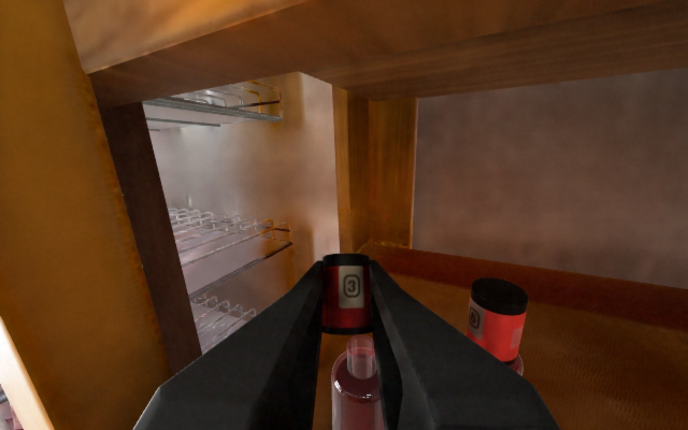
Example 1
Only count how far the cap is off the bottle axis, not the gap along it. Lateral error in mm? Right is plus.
-6.2 mm
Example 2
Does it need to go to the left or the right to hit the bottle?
right
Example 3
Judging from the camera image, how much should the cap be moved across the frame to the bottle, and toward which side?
6.2 mm toward the right
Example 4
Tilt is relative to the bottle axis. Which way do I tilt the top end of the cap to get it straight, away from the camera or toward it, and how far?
Toward the camera, 33 degrees
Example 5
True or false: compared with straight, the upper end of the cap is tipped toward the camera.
False
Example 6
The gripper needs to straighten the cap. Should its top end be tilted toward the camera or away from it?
toward
